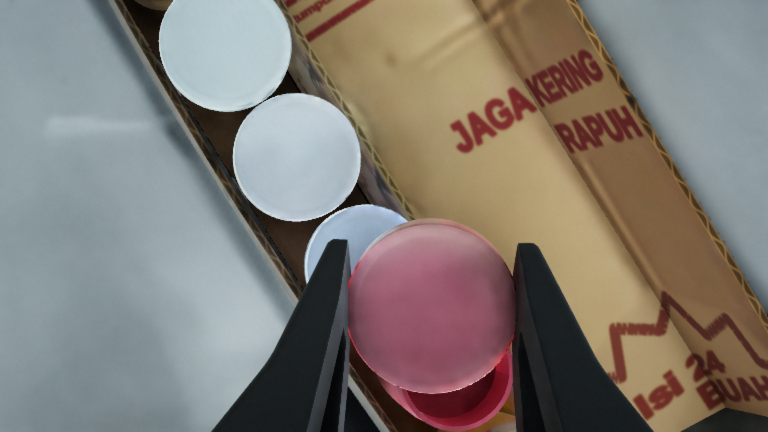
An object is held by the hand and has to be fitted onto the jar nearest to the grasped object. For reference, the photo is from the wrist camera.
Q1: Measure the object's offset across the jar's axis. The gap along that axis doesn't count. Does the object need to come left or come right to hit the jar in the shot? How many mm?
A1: Right, 11.3 mm

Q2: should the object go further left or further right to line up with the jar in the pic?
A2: further right

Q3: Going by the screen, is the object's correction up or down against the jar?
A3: The correction is down on the screen.

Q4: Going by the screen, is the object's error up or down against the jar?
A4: The error is up on the screen.

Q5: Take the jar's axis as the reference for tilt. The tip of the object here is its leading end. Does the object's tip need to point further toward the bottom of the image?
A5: Yes

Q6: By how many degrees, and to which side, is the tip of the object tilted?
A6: 13° to the right
